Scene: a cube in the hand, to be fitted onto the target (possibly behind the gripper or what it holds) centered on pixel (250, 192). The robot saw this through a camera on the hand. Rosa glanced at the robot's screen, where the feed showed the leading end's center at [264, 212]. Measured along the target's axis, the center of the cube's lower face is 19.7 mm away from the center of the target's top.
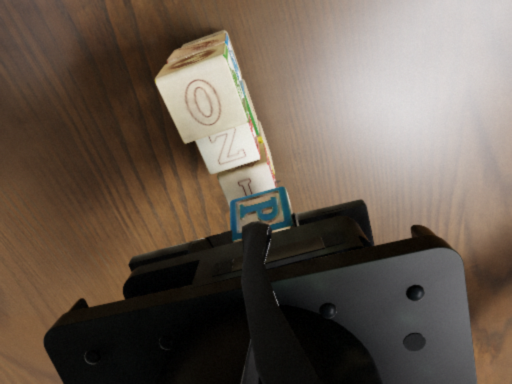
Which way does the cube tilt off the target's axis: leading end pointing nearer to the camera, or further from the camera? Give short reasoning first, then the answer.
If it were straight, the cube would be seen about 35° from end-on
It's seen about 43° from end-on
Its tail end leans 43 - 35 = 8° further from the camera, so its leading end points nearer to the camera
So: Nearer
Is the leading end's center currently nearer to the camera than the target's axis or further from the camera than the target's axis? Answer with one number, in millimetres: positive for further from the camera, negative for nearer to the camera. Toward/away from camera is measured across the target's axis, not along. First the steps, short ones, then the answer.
Leading end at [264, 212], target at [250, 192]
Gap along the axis ≈ 19.7 mm
Pushed straight on, it lands at [261, 193]
Its miss has a component of 2.9 px further from the camera
Scale that way ≈ 1.47 px/mm
Offset = 2.9 / 1.47 = 2.0 mm
So: 2.0
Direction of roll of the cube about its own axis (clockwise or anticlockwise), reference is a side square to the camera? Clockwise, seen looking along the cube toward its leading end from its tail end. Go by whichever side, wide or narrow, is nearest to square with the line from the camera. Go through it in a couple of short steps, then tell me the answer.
Across its leading end, its midline runs from [238, 219] to [291, 205]
Square to the camera, that would run from [237, 216] to [291, 209]
So it's rolled about 10° anticlockwise
So: Anticlockwise
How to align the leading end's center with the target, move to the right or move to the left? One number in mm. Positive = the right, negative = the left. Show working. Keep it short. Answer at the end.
Leading end at [264, 212], target at [250, 192]
Gap along the axis ≈ 19.7 mm
Pushed straight on, it lands at [261, 193]
Its miss has a component of 11.7 px to the right
Scale that way ≈ 1.72 px/mm
Offset = 11.7 / 1.72 = 6.8 mm
So: -6.8
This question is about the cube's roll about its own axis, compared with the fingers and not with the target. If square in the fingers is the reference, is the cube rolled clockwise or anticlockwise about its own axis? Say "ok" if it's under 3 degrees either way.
ok
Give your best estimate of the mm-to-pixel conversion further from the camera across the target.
1.5
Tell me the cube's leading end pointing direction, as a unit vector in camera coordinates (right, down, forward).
[-0.07, -0.63, 0.77]
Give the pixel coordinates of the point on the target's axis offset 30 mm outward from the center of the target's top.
[252, 222]
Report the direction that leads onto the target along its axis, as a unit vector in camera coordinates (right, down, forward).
[-0.06, -0.52, 0.85]
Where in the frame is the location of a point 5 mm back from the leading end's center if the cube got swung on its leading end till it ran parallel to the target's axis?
[265, 218]
